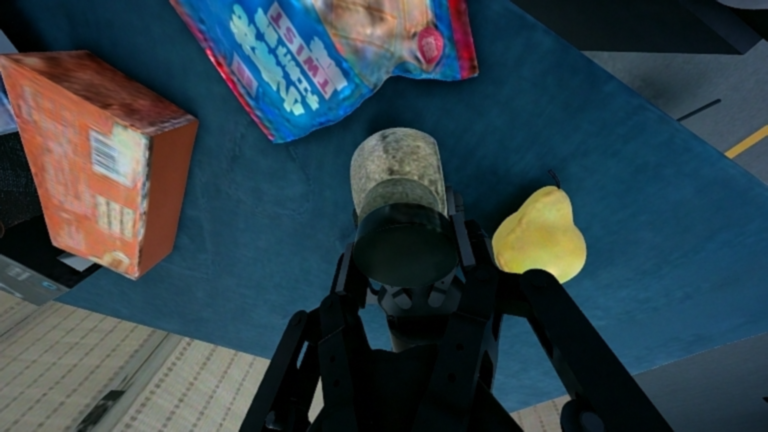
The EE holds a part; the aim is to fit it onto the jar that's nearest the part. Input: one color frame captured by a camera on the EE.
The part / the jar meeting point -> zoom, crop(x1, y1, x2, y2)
crop(310, 160, 480, 330)
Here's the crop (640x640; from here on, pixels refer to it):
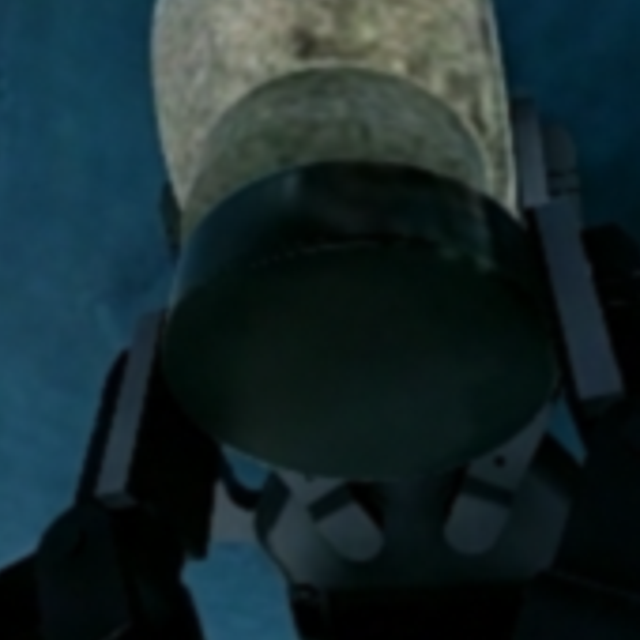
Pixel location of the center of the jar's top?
[335, 252]
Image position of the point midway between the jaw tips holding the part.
[360, 301]
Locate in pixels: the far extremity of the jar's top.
[332, 364]
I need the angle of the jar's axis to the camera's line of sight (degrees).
39
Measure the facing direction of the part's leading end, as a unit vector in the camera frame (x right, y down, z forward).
[0.07, -0.68, 0.73]
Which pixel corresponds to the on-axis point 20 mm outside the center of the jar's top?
[331, 333]
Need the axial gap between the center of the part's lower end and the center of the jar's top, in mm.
7
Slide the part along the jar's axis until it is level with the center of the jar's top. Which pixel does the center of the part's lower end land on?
[357, 266]
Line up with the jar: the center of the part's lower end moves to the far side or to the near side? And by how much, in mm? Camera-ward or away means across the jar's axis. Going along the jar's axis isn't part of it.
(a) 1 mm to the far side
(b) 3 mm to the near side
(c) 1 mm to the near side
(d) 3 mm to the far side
b
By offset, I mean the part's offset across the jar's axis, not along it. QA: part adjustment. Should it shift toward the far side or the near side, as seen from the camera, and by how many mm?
Near side, 3 mm
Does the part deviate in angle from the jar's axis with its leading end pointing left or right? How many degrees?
1° left
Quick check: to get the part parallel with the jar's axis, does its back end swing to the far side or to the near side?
Near side
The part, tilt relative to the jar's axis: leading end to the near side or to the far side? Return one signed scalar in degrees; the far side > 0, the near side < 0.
-6
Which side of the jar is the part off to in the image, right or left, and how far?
Right, 4 mm
